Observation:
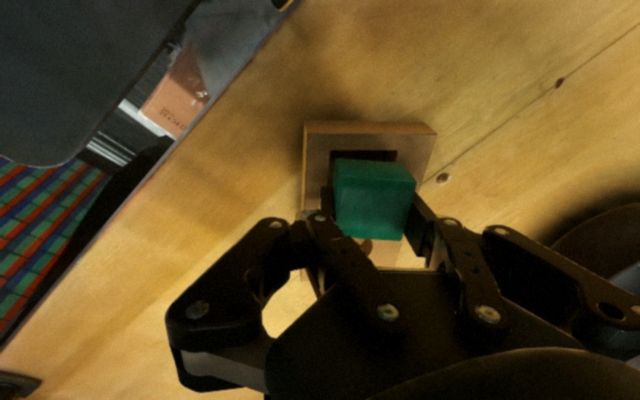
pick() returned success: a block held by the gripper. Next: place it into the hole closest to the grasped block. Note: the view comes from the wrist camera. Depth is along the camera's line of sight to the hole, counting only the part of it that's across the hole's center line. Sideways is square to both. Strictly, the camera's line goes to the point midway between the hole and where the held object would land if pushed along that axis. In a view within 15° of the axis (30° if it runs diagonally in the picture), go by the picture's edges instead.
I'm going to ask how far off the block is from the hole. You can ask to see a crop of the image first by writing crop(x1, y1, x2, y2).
crop(300, 100, 450, 250)
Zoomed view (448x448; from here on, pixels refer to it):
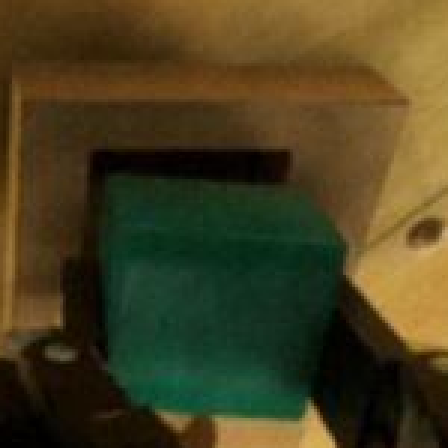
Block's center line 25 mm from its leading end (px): [215, 328]
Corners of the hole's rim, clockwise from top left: [90, 149], [293, 150], [254, 306], [74, 311]
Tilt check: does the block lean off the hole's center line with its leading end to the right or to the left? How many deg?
Right, 2 degrees
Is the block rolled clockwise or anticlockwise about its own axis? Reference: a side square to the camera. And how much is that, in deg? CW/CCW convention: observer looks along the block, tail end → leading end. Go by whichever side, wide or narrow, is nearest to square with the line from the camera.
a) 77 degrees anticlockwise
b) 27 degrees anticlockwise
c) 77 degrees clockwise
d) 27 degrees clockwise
d
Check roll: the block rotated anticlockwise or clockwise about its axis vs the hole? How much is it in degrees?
Clockwise, 2 degrees
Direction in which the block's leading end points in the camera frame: [-0.03, -0.47, 0.88]
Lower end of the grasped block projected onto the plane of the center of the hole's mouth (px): [179, 237]
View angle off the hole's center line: 36 degrees
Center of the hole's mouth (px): [178, 234]
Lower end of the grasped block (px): [192, 265]
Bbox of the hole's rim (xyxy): [74, 149, 293, 311]
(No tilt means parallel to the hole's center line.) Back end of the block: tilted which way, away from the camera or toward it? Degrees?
Toward the camera, 10°
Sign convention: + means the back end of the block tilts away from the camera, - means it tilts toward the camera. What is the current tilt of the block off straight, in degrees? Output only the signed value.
-10
